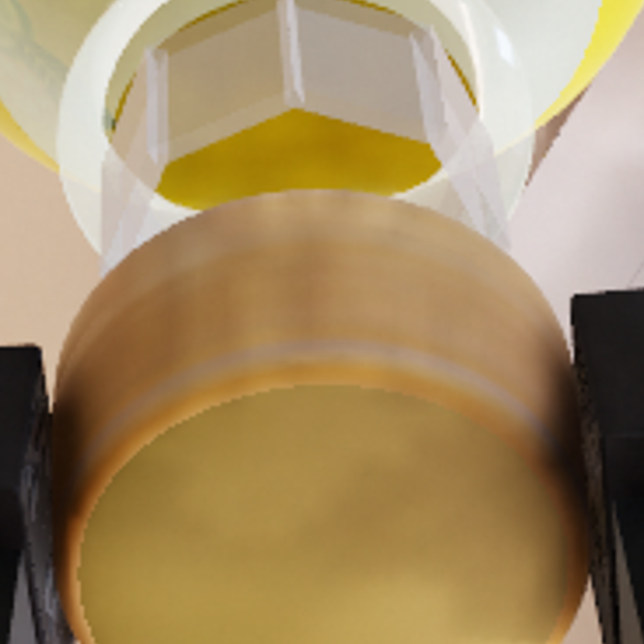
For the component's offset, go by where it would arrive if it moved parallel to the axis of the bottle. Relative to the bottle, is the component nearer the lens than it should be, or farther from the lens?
Farther
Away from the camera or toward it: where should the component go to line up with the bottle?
Toward it
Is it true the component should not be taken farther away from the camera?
Yes
